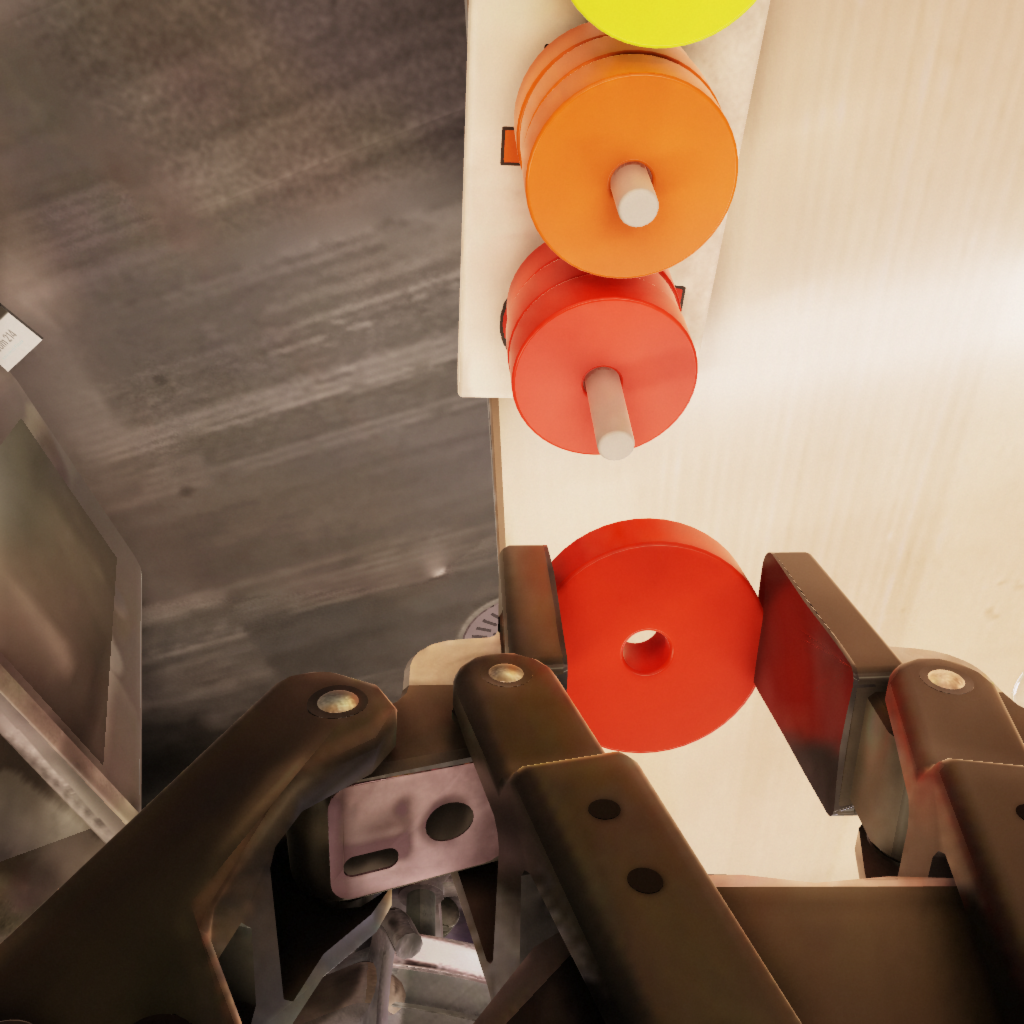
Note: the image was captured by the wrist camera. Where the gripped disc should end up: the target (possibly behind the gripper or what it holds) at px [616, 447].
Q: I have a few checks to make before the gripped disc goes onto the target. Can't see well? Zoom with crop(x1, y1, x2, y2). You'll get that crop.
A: crop(450, 360, 840, 750)
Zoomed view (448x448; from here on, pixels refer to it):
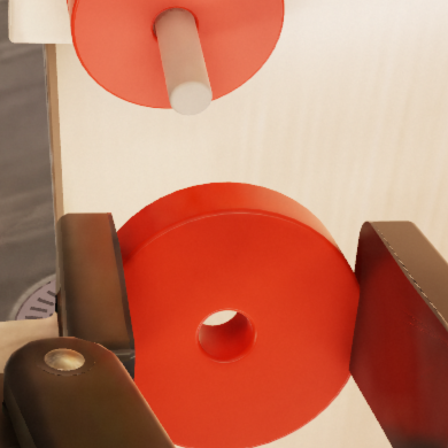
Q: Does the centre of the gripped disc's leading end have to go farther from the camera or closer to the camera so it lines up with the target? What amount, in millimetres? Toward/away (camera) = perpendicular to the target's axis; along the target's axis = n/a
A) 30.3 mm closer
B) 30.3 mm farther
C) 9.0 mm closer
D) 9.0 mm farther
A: C
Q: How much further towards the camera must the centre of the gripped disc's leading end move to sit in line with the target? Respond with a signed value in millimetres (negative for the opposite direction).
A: 9.0
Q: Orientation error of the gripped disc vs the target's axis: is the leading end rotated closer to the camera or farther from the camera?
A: farther
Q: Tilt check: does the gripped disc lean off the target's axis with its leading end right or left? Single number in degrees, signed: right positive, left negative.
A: -4
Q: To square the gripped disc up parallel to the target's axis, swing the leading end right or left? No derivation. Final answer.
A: right
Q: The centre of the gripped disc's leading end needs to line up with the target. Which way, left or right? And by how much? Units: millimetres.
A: right, 2.4 mm
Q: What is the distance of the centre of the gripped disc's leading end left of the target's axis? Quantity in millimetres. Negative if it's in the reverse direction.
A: 2.4
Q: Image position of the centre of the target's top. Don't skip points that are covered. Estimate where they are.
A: [191, 100]
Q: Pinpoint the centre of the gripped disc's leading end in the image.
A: [217, 301]
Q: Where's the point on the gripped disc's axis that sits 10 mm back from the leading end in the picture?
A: [229, 336]
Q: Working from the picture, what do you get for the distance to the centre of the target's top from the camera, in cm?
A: 19.4 cm
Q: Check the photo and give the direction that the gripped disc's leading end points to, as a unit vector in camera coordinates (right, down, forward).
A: [-0.05, -0.37, 0.93]
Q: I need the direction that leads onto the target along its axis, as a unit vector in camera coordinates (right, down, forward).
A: [-0.05, -0.64, 0.76]
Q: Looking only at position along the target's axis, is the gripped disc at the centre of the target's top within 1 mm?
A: no
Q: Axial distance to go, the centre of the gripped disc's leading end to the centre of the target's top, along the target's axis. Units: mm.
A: 35.2 mm
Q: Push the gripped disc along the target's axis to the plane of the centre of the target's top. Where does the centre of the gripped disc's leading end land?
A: [185, 145]
